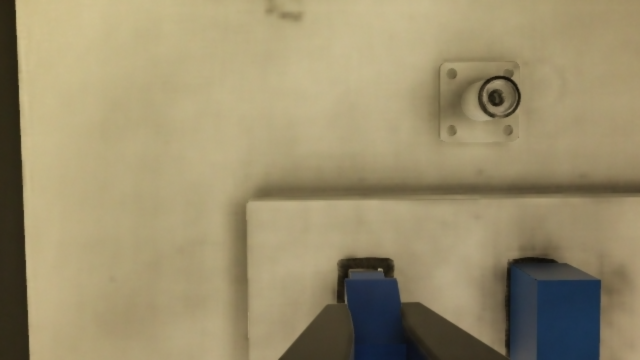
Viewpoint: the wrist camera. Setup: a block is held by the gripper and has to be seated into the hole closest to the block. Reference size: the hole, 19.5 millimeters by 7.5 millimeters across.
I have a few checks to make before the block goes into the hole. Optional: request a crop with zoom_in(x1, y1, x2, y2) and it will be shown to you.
zoom_in(310, 200, 470, 360)
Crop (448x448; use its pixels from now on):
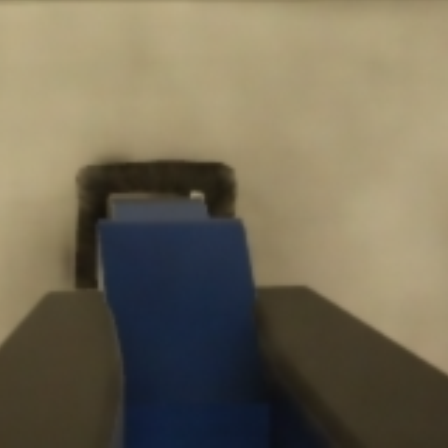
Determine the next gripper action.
Swing the block's back end 3.5° toward the camera, pivoting on its leading end. Move the block 1.9 mm away from the camera. Then guide it straight in.
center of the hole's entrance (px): (156, 318)
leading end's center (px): (157, 323)
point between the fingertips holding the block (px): (158, 368)
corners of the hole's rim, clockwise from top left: (105, 192), (205, 191), (206, 443), (107, 444)
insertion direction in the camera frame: [-0.01, -0.06, 1.00]
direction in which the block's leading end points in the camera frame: [-0.01, -0.13, 0.99]
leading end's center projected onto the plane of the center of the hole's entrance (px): (149, 295)
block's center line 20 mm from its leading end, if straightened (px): (185, 418)
